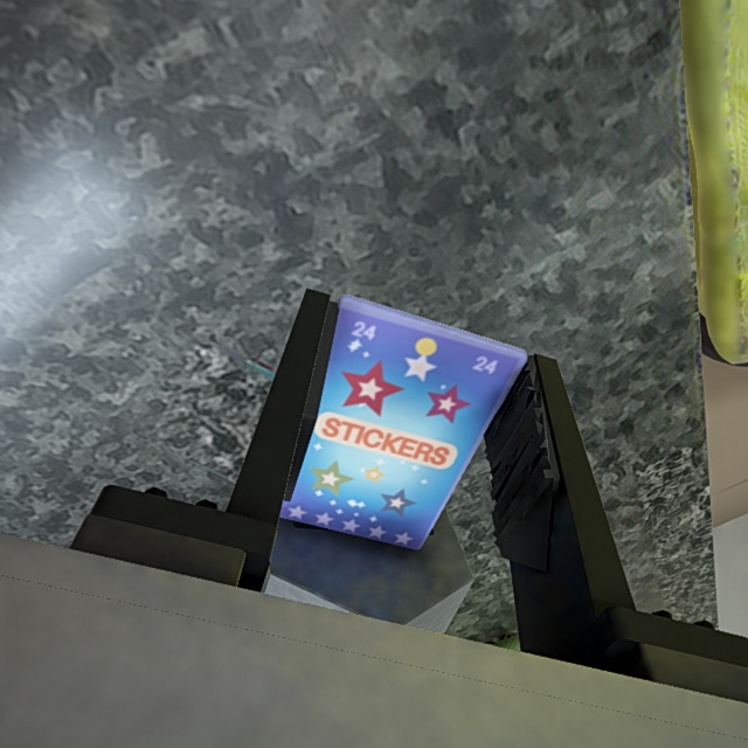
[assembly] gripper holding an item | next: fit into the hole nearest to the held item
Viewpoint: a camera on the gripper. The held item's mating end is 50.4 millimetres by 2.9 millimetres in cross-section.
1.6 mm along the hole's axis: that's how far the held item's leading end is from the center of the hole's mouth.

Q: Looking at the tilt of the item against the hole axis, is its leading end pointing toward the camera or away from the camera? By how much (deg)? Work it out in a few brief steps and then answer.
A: Leading end at (349, 532)
50 mm back along its center line: (394, 423)
If it were straight, that would be at (395, 413)
The difference has a component of 8.7 px toward the camera
At about 1.87 px/mm, that's 8.7 / 1.87 = 4.7 mm
Its back end leans asin(4.7 / 50) = 5° that way, so its leading end points away from the camera
=> 5° away
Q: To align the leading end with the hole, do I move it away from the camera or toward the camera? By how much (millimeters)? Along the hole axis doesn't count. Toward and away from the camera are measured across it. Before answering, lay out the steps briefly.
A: Leading end at (349, 532), hole at (366, 527)
Gap along the axis ≈ 1.6 mm
Pushed straight in, it lands at (347, 535)
Its miss has a component of 14.3 px toward the camera
Scale that way ≈ 2.08 px/mm
Offset = 14.3 / 2.08 = 6.9 mm
=> 6.9 mm away
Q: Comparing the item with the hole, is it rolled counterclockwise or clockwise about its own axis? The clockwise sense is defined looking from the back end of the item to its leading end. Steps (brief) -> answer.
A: Across its leading end, its midline runs from (279, 515) to (416, 548)
Matched to the hole, that would run from (279, 530) to (414, 534)
So it's rolled about 15° clockwise
=> Clockwise
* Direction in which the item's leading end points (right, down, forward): [-0.28, 0.77, 0.58]
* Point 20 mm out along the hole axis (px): (383, 485)
